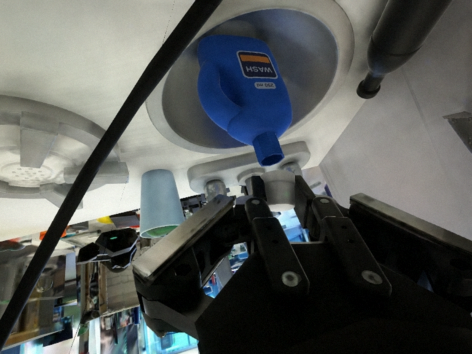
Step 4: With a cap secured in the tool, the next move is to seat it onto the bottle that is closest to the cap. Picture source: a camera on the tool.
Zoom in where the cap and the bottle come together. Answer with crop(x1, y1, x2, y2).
crop(240, 130, 340, 230)
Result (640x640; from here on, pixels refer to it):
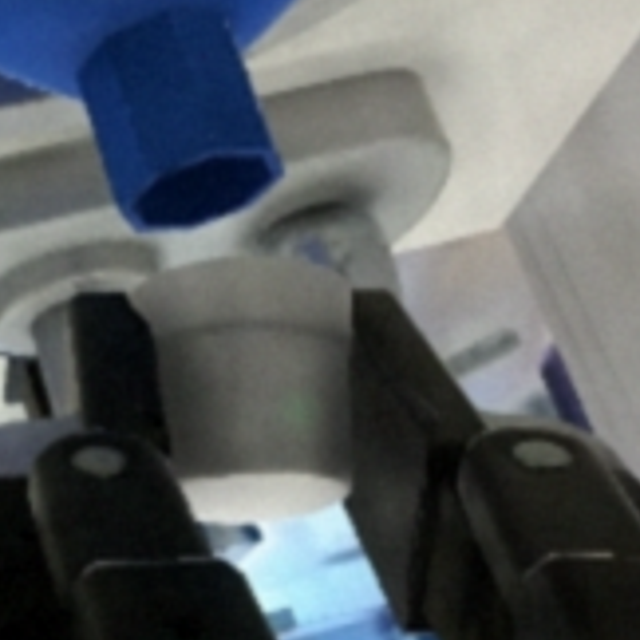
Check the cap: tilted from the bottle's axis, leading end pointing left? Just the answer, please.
no
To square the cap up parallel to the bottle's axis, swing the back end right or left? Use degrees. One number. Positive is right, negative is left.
+14
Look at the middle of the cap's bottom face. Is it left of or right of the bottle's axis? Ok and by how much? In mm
left, 0.6 mm
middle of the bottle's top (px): (202, 192)
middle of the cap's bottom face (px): (235, 301)
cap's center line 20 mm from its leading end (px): (248, 473)
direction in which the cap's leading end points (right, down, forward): [0.00, -0.92, 0.39]
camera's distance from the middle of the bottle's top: 17.6 cm
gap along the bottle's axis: 14.2 mm
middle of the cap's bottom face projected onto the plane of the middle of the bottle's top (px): (196, 192)
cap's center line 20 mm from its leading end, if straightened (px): (293, 467)
